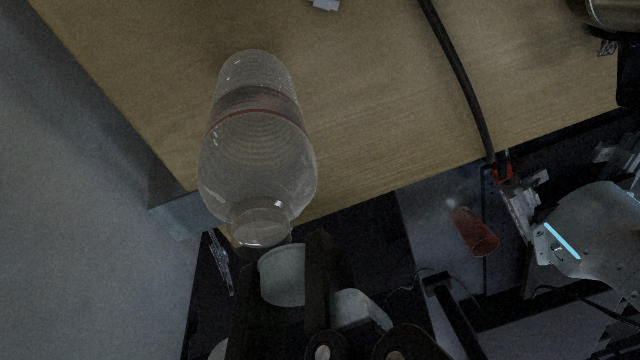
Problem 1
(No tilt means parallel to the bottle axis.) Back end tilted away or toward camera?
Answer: away
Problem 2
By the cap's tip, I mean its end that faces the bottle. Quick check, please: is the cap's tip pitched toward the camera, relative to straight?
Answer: Yes
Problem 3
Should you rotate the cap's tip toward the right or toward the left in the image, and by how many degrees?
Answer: Toward the left, 2°
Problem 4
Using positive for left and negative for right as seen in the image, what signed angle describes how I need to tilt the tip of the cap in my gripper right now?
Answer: 2°
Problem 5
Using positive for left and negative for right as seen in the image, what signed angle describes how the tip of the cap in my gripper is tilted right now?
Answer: -2°
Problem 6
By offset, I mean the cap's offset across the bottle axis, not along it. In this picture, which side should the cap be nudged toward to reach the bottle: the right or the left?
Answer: It should be nudged toward the left.
